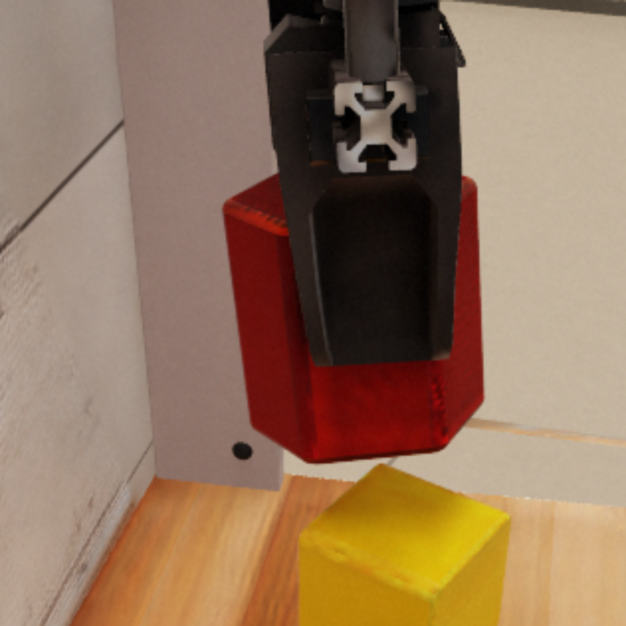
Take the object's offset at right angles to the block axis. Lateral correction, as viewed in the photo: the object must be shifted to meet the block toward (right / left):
Right
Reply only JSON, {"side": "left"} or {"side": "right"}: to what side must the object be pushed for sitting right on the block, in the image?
{"side": "right"}
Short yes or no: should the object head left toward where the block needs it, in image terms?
No
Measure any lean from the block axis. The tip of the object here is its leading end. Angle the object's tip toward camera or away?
away
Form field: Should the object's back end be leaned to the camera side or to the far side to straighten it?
The back end should be leaned 9° to the camera side.
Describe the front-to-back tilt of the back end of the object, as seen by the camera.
Leaning away from the camera
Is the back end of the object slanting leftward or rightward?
It slants leftward.
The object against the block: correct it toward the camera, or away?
toward the camera
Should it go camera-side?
Yes.
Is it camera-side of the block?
No.
